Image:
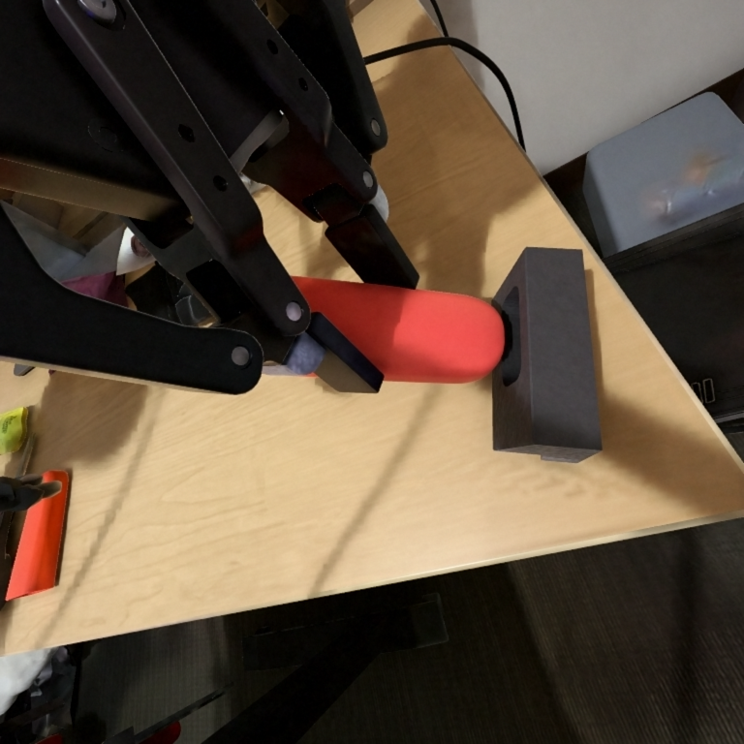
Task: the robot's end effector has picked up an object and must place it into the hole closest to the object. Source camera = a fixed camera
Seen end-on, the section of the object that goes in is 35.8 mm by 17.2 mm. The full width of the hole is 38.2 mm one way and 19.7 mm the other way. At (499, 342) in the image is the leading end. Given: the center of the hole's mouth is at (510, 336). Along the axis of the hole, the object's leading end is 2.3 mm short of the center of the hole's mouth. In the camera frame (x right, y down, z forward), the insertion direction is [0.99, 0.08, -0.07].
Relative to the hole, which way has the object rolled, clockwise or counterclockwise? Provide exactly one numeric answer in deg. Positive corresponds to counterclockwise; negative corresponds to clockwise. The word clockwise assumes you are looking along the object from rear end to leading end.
5
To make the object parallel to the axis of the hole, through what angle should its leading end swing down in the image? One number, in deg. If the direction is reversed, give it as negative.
-1
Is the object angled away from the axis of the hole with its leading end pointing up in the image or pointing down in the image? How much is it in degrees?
Down, 1°
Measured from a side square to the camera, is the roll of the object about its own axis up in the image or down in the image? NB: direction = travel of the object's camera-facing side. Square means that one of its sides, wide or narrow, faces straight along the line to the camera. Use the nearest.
Up
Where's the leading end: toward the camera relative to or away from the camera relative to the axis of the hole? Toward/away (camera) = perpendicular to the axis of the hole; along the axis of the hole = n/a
Away
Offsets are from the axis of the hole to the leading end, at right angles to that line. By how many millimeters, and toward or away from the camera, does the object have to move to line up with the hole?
4.7 mm toward the camera.
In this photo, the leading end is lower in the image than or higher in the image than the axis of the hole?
Lower
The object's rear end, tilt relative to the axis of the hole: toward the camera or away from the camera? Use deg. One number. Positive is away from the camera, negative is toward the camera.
0
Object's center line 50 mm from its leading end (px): (377, 332)
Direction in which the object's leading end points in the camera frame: [0.99, 0.09, -0.06]
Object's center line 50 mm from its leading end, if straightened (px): (377, 333)
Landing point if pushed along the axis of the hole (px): (505, 342)
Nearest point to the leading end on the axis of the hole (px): (504, 336)
